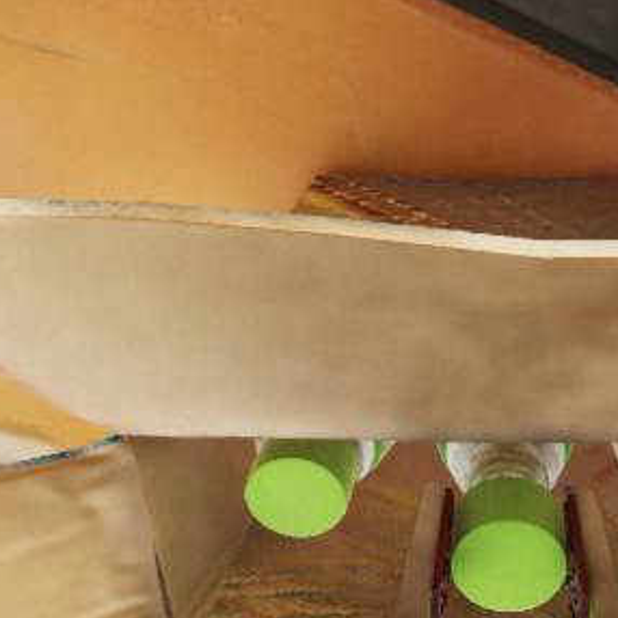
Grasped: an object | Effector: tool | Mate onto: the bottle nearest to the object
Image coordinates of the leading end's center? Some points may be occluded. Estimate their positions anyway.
(507,523)
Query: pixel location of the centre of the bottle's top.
(506,500)
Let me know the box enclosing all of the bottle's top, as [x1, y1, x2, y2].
[465, 467, 547, 531]
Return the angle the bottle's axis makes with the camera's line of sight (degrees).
42°
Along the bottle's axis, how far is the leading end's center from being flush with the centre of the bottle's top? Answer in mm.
15.2 mm
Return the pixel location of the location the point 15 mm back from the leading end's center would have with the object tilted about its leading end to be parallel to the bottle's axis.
(508,566)
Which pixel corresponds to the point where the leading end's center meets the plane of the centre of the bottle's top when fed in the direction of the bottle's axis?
(506,485)
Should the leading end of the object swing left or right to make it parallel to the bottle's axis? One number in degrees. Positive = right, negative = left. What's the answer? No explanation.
0
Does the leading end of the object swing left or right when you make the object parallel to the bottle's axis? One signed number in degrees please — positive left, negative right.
0
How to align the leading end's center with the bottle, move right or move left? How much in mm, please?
left, 0.2 mm
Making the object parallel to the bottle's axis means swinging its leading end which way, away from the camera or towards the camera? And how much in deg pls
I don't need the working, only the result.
towards, 3°
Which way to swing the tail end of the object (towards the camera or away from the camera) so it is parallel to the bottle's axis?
away
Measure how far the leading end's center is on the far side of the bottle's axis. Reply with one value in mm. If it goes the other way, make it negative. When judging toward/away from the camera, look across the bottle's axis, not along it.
-5.7
